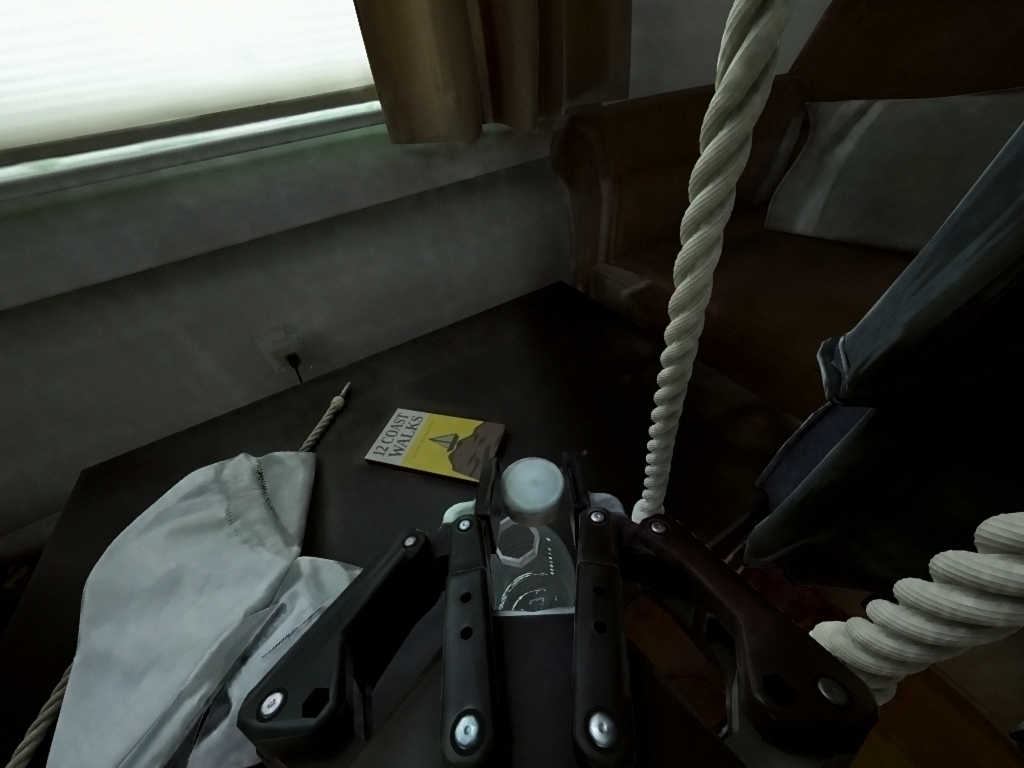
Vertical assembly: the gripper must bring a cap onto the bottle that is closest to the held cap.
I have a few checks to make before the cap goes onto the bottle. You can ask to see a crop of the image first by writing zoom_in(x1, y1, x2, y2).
zoom_in(450, 450, 600, 600)
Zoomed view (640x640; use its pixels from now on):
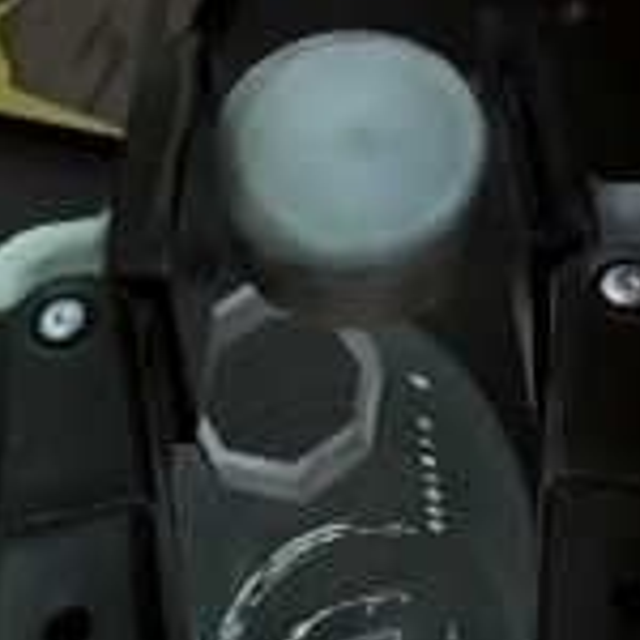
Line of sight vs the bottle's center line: 23 deg
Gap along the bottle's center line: 28.2 mm
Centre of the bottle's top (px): (277, 370)
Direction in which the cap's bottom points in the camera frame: [0.13, 0.77, 0.63]
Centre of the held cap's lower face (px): (356, 201)
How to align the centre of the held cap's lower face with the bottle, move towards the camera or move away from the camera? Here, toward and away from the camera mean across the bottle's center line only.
Towards
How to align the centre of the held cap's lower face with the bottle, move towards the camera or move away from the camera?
Towards
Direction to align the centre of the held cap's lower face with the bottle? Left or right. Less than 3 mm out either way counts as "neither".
Left
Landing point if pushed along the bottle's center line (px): (373, 315)
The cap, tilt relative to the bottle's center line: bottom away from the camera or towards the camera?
Towards
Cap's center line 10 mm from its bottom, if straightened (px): (349, 154)
